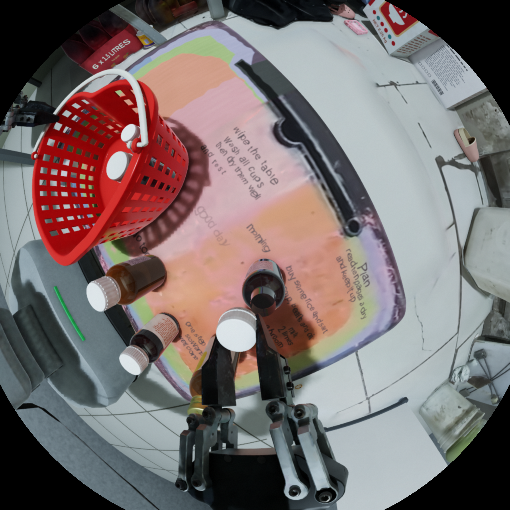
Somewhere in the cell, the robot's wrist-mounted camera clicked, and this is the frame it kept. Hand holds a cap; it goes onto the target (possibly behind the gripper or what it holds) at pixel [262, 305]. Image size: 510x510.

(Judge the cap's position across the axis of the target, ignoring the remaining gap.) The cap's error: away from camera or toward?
Away from the camera.

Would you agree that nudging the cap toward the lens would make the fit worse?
No

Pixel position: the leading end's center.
[240, 323]

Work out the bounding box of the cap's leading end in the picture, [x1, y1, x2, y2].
[221, 306, 259, 338]

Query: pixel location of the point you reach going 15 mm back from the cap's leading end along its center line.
[236, 335]

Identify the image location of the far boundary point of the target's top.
[260, 316]

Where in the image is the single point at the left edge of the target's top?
[250, 303]

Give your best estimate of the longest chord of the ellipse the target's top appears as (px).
26 px

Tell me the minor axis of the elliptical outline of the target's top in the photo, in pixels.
23 px

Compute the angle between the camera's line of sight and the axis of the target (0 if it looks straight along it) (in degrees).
24 degrees

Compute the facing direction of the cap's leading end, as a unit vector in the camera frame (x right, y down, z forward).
[0.10, -0.21, 0.97]

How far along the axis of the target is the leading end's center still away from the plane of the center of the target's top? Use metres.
0.021 m

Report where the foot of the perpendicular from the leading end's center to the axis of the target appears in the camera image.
[262, 317]

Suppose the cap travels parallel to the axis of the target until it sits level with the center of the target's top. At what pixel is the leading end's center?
[243, 310]

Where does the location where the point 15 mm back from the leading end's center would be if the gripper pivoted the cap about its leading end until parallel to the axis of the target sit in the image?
[237, 334]
